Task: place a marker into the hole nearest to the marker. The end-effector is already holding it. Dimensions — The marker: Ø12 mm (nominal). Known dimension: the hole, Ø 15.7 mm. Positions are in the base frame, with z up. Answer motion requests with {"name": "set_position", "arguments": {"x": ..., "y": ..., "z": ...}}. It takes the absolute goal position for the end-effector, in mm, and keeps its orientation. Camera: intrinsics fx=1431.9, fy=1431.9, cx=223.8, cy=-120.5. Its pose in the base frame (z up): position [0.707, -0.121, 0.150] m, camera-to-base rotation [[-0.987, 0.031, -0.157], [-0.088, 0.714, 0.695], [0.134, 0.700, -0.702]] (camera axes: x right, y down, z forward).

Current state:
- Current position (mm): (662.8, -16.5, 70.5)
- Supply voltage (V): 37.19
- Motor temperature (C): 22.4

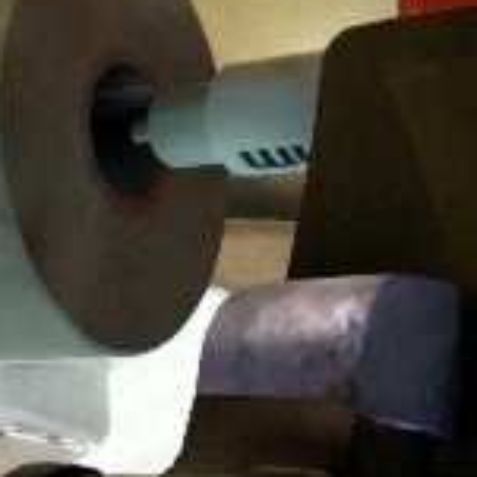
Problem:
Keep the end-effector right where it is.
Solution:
{"name": "set_position", "arguments": {"x": 662.8, "y": -16.5, "z": 70.5}}
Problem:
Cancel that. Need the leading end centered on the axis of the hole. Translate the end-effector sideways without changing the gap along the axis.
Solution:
{"name": "set_position", "arguments": {"x": 662.2, "y": -16.0, "z": 69.8}}
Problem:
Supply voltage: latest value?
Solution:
37.19 V
